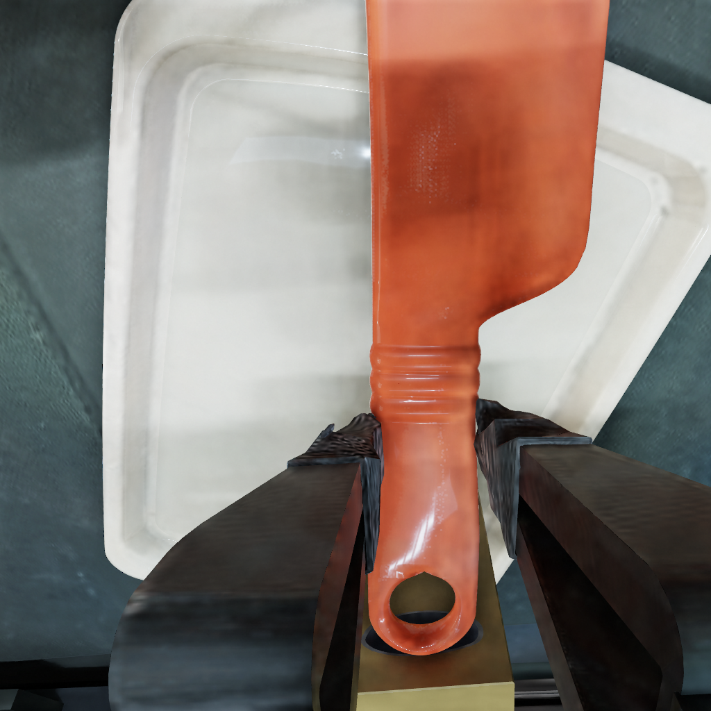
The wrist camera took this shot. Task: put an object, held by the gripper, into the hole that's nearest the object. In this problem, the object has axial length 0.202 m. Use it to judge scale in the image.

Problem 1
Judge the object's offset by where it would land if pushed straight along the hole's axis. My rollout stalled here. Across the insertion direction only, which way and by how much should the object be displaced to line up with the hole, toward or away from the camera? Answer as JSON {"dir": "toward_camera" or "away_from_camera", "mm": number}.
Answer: {"dir": "away_from_camera", "mm": 5.4}

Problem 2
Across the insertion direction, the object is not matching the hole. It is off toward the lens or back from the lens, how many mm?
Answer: Toward the lens, 5.4 mm.

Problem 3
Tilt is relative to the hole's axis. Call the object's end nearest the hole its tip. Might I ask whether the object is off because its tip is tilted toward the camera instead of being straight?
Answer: Yes

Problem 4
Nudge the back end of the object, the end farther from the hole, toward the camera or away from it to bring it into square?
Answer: Toward the camera

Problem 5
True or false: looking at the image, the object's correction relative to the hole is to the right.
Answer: True

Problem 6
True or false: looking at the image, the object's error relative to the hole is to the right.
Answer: False

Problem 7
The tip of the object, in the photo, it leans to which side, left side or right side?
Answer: left

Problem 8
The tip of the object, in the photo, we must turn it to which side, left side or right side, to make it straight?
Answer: right

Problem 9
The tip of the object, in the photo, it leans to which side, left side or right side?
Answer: left
